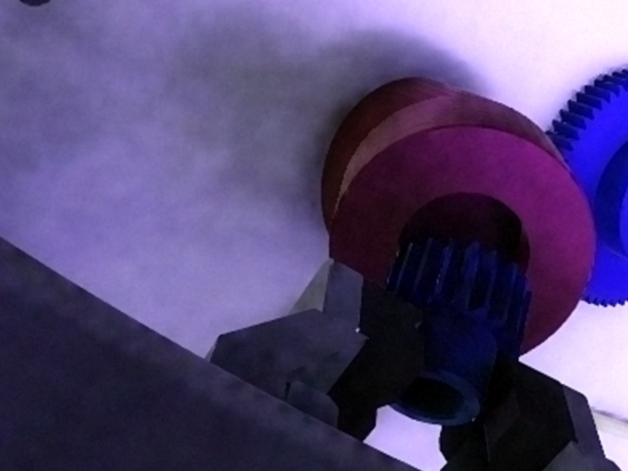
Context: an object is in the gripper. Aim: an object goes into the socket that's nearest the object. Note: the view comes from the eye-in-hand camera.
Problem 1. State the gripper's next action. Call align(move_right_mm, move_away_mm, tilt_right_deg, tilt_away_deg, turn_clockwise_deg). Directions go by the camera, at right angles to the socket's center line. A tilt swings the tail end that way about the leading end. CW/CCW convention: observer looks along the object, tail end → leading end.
align(1.3, 3.6, 18, -25, 0)
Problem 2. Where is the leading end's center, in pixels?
(460, 285)
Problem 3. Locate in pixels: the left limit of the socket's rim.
(396, 265)
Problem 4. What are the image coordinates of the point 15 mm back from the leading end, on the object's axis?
(437, 366)
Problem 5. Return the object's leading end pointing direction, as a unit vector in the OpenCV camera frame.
[0.29, -0.63, 0.72]
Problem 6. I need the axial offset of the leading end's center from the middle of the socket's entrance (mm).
20.1
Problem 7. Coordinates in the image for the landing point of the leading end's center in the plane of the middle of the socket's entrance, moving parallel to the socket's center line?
(453, 238)
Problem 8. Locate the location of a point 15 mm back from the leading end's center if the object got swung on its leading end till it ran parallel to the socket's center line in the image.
(466, 331)
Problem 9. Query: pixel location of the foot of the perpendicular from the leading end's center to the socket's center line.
(471, 305)
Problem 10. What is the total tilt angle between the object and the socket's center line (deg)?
31
